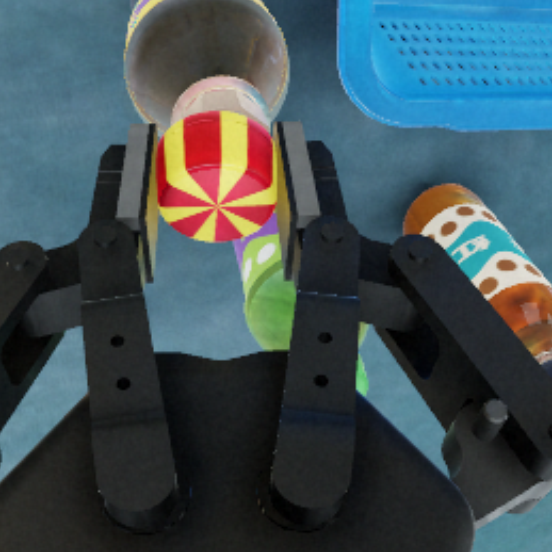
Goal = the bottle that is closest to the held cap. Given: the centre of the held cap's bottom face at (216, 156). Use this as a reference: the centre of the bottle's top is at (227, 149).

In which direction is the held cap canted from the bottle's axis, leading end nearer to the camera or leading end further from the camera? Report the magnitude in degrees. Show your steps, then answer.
If it were straight, the held cap would be seen about 25° from end-on
It's seen about 43° from end-on
Its tail end leans 43 - 25 = 18° further from the camera, so its leading end points nearer to the camera
So: 18° nearer
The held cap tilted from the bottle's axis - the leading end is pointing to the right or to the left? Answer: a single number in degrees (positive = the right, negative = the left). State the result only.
7
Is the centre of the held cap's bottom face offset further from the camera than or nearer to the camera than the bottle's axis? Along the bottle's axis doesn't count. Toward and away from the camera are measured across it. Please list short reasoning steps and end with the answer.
Leading end at (216, 156), bottle at (227, 149)
Gap along the axis ≈ 9.3 mm
Pushed straight on, it lands at (213, 142)
Its miss has a component of 9.8 px nearer to the camera
Scale that way ≈ 3.29 px/mm
Offset = 9.8 / 3.29 = 3.0 mm
So: nearer
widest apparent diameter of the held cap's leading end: 120 px
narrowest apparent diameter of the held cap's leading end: 88 px
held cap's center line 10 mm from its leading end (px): (216, 183)
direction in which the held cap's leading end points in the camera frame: [0.01, -0.73, 0.69]
